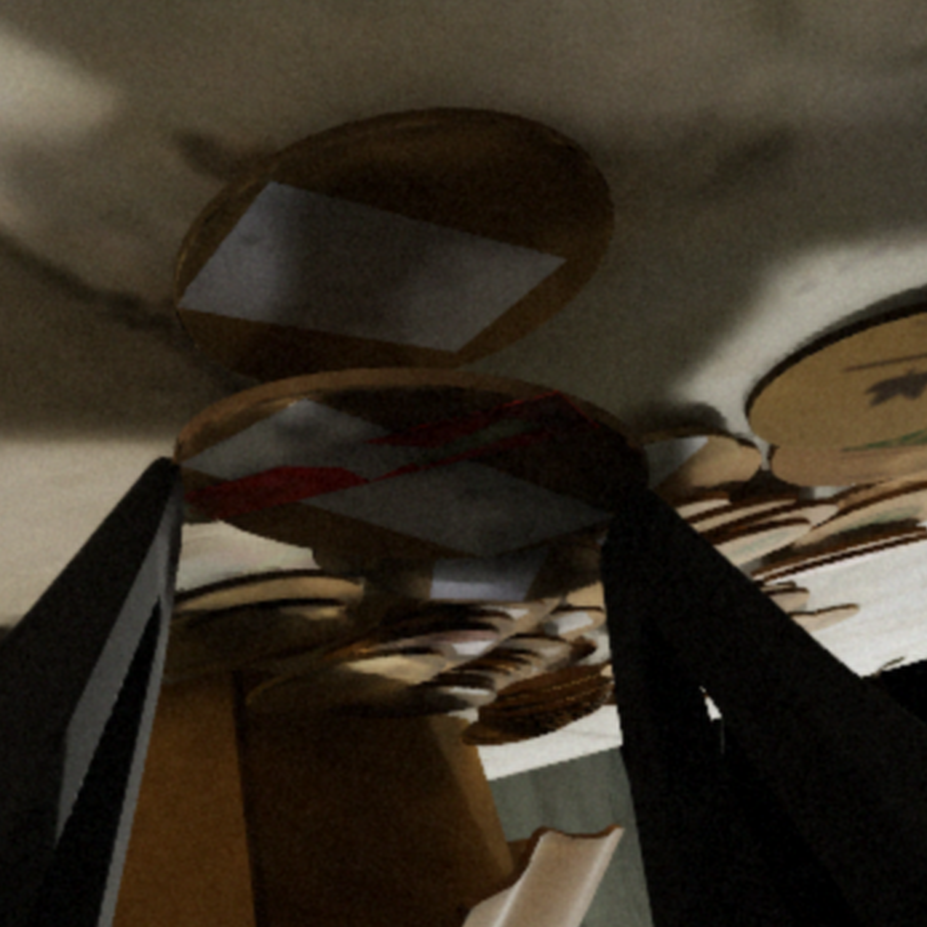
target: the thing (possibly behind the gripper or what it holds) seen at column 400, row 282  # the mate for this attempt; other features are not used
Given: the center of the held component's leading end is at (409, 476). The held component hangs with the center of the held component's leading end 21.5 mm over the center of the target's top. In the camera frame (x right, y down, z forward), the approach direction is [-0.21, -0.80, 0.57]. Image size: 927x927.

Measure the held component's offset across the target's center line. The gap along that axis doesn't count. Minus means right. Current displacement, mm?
5 mm
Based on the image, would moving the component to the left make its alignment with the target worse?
Yes
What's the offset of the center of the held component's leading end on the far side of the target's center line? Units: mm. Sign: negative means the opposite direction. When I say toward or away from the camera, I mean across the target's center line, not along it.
9
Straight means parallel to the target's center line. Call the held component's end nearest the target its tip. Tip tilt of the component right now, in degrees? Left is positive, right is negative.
-13°
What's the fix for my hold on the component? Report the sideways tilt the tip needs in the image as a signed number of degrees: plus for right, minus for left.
-13°
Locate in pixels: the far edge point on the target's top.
(421, 381)
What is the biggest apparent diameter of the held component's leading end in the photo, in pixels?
472 px
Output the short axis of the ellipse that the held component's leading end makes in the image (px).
178 px
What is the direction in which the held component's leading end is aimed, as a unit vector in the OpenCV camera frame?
[0.03, -0.82, 0.56]
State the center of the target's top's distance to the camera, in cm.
11.2 cm
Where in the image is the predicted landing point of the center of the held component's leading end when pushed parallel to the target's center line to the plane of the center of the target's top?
(374, 326)
